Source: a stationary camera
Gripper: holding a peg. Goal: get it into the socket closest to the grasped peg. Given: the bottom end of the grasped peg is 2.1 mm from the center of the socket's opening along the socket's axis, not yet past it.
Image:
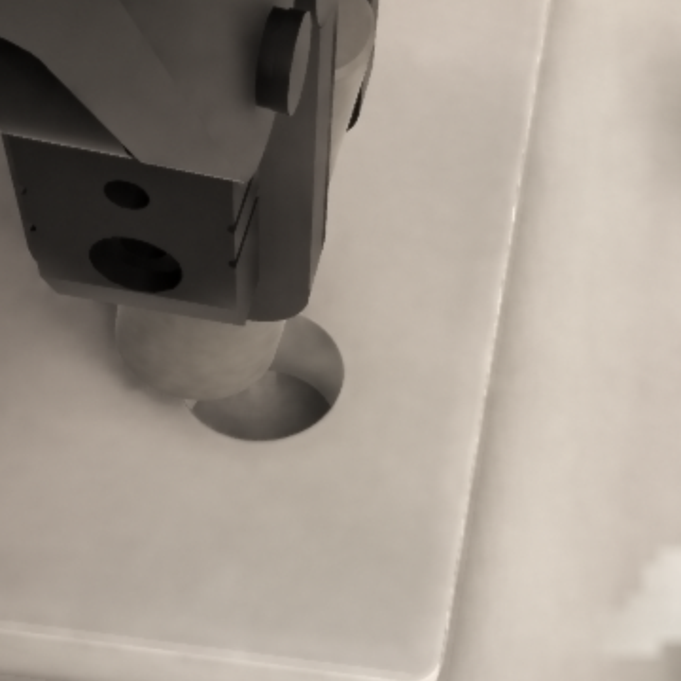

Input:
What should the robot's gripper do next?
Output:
Tilt the peg's top 9° left, pivoting on its leading end. Shift the peg 6 mm right and 3 mm towards the camera. Then slide it straight in.
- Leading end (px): (197, 336)
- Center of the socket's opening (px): (262, 370)
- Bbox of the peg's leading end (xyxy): [114, 274, 276, 402]
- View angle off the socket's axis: 32°
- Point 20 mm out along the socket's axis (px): (262, 261)
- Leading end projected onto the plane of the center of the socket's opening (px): (198, 347)
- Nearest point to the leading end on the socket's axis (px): (262, 360)
